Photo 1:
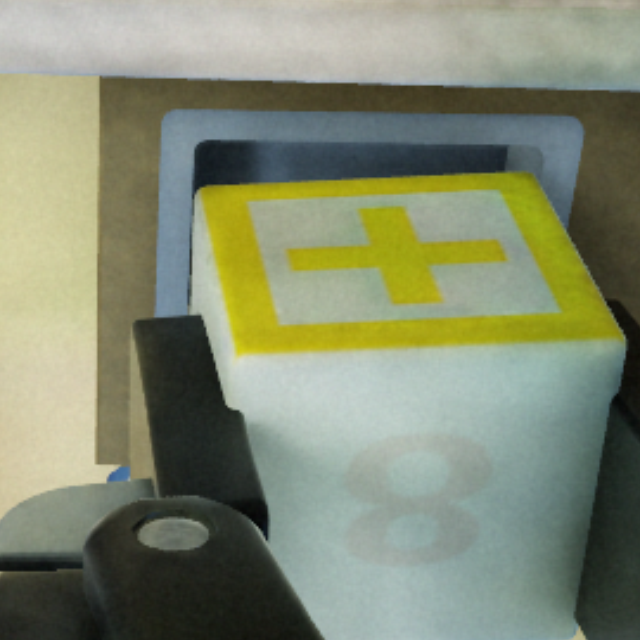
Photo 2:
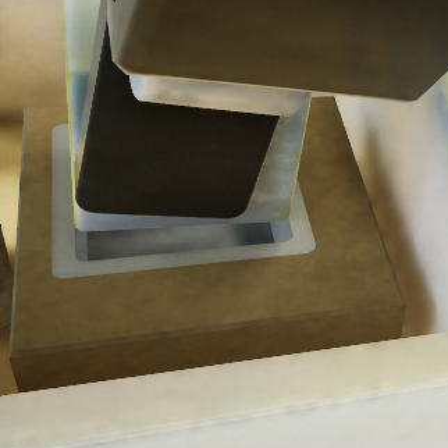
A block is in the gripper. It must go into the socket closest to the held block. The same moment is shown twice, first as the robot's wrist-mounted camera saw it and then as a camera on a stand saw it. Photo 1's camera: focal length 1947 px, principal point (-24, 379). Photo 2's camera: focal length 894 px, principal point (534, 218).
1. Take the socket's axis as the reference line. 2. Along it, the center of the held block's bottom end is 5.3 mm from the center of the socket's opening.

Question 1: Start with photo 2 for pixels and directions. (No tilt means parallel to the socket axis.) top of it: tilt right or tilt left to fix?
left
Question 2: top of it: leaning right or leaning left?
right
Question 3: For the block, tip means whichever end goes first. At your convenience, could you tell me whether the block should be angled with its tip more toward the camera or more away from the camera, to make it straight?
Toward
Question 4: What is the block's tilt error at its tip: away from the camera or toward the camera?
The tip is off by 7° away from the camera.
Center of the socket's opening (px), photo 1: (353, 287)
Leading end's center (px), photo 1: (352, 320)
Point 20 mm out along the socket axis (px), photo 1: (365, 420)
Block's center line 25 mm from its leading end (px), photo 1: (407, 484)
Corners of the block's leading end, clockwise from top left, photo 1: (192, 178), (536, 166), (497, 450), (184, 461)
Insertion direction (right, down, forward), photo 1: [0.10, -0.60, 0.80]
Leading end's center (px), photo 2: (177, 158)
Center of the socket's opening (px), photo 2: (180, 186)
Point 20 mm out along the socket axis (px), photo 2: (172, 80)
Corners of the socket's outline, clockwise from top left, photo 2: (73, 134), (266, 124), (294, 240), (73, 262)
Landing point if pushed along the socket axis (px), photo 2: (179, 184)
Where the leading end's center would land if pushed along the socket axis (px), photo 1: (349, 288)
